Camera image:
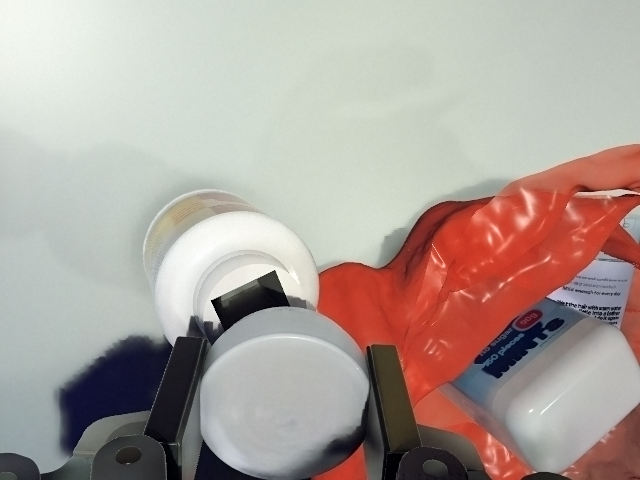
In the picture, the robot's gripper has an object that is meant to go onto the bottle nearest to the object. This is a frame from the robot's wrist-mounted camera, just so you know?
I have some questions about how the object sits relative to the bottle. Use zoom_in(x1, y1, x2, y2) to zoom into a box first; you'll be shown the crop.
zoom_in(110, 170, 420, 480)
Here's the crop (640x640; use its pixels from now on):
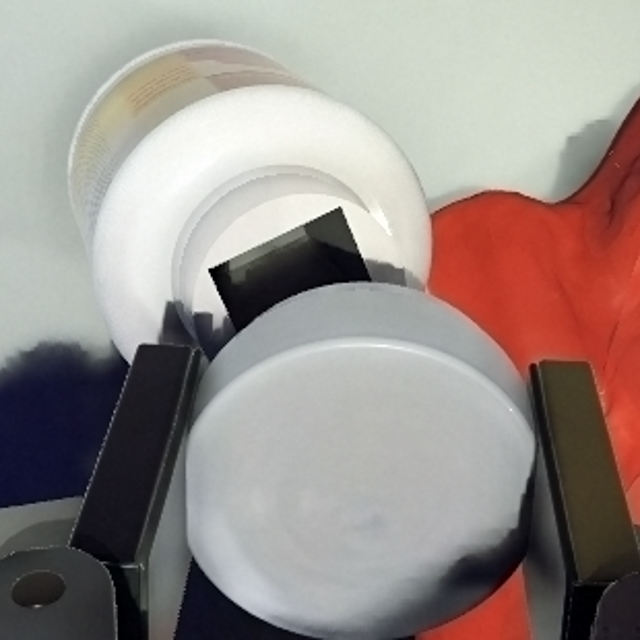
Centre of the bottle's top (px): (302, 299)
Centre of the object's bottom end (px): (362, 417)
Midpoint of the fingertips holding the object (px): (364, 421)
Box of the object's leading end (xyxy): [209, 282, 515, 539]
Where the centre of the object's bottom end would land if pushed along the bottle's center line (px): (291, 315)
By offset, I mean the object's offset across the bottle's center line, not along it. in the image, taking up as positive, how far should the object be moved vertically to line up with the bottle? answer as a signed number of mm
+2 mm
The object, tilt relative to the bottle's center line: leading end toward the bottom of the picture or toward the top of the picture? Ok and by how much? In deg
Up, 10 degrees
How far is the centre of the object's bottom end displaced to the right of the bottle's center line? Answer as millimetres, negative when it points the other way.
-2
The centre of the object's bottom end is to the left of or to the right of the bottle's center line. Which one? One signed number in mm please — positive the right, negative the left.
-2
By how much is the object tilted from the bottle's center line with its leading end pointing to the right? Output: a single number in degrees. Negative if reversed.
16
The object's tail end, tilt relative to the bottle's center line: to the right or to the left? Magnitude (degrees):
Left, 16 degrees
